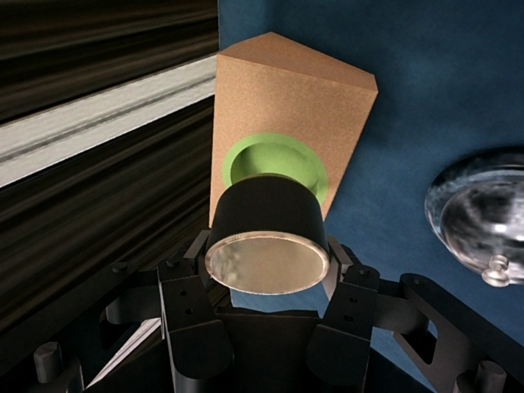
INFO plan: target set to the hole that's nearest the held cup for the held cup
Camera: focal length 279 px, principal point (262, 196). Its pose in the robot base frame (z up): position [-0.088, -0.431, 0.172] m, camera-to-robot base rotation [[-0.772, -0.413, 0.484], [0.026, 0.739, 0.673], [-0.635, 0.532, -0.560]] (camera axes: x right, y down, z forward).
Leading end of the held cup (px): (268, 202)
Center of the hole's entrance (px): (272, 182)
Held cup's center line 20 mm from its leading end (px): (267, 231)
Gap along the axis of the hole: 32 mm
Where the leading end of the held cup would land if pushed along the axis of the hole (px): (279, 172)

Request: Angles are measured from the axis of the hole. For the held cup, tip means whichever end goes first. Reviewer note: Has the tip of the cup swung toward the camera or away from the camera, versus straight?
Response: The tip has swung 7° toward the camera.

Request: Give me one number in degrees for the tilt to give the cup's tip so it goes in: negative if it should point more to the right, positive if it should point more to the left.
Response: -14°

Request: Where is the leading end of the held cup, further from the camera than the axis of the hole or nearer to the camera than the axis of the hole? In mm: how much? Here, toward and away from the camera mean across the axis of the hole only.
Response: 10 mm nearer

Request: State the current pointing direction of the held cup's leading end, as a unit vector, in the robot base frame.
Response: [0.61, -0.09, -0.79]

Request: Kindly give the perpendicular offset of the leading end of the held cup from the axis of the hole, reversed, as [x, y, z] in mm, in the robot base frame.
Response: [3.4, 8.8, 2.4]

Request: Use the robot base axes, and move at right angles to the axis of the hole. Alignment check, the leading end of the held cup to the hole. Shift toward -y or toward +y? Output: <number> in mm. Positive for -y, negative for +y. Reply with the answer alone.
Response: -9

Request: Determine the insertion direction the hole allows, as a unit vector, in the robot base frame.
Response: [0.43, 0.08, -0.90]
